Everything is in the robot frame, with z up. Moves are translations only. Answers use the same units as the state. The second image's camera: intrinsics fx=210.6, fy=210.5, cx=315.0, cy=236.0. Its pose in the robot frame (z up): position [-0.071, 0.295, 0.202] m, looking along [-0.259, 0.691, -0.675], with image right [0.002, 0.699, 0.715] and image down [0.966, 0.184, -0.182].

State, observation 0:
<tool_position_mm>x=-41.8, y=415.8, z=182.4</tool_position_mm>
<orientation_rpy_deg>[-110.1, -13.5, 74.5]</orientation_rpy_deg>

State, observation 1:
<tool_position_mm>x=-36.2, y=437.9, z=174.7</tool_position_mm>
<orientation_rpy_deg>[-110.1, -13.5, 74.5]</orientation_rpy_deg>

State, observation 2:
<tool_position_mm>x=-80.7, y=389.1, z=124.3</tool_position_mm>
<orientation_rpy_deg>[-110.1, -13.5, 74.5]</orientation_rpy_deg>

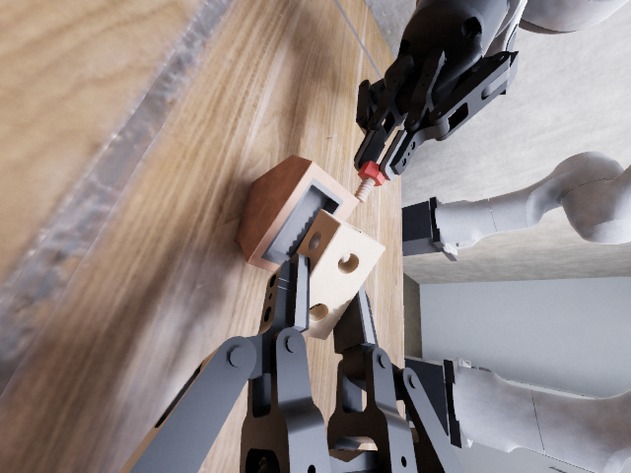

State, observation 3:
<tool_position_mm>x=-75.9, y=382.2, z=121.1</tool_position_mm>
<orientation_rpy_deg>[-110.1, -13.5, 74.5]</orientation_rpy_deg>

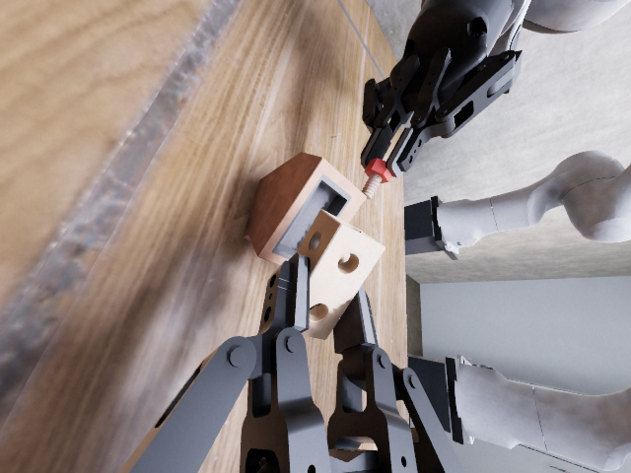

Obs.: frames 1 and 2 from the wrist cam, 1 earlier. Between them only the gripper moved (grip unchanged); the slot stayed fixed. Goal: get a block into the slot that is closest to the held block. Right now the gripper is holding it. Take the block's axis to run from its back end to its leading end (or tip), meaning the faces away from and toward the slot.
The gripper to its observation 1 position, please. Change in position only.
x=39.7, y=55.7, z=53.6
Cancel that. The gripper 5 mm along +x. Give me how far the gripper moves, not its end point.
x=5.0, y=0.0, z=0.0
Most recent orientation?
[-110.1, -13.5, 74.5]
